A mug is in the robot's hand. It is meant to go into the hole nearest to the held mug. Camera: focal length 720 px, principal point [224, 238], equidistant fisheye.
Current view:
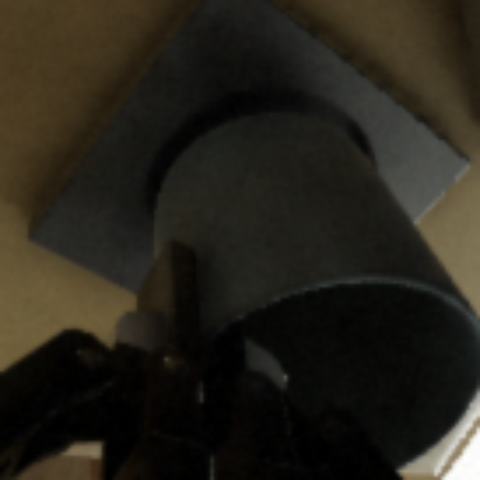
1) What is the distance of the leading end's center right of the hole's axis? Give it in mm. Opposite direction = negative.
-0.5
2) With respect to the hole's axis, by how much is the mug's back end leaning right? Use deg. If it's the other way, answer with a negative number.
-1.4
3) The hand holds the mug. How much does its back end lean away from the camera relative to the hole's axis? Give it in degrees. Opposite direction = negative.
2.6
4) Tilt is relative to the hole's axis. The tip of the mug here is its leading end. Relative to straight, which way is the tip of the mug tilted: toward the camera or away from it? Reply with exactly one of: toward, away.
toward
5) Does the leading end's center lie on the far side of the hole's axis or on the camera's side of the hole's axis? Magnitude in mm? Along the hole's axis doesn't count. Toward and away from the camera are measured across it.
0.2 mm to the far side
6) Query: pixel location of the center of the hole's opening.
[264, 198]
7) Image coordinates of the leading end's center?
[267, 211]
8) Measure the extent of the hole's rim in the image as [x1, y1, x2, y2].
[145, 88, 377, 293]
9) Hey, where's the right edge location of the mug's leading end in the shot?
[372, 173]
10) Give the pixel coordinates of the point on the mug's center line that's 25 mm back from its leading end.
[281, 255]
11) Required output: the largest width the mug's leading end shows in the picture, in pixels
221
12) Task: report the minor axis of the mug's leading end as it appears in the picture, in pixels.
180
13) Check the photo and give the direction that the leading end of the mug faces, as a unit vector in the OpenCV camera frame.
[-0.14, -0.59, 0.79]
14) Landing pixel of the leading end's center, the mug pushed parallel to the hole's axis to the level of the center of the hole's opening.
[263, 199]
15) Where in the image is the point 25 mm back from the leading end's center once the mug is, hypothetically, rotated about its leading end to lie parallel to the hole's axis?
[282, 251]
